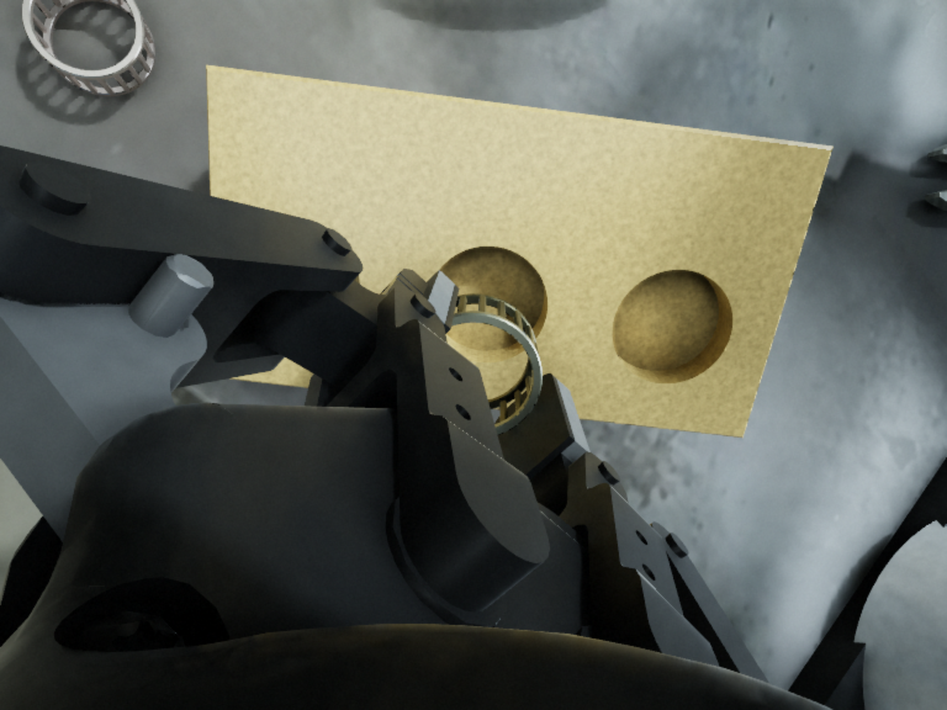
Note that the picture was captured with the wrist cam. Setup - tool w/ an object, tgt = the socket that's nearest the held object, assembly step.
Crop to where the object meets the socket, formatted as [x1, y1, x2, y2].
[240, 170, 570, 500]
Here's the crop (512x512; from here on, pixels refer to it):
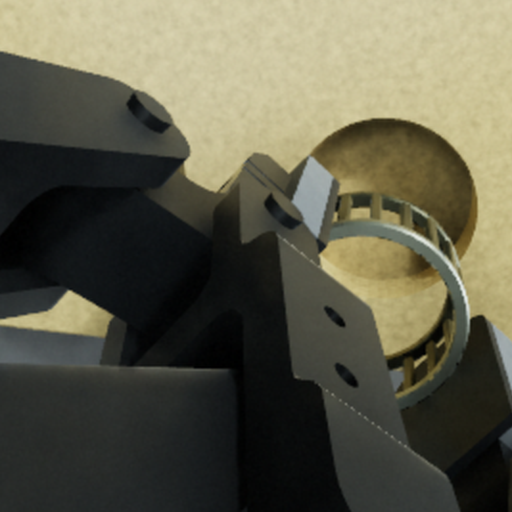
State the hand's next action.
Shift the object 3.4 mm right and 8.5 mm to the near side. Then guide it straight in.
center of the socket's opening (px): (384, 211)
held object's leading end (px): (365, 283)
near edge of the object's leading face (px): (364, 190)
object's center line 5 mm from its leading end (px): (364, 293)
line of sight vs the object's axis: 21°
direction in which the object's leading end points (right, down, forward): [0.03, -0.36, 0.93]
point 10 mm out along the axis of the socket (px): (384, 226)
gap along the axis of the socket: 16.4 mm
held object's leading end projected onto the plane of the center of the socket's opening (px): (366, 254)
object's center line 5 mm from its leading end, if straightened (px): (364, 293)
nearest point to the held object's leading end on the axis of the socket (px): (384, 236)
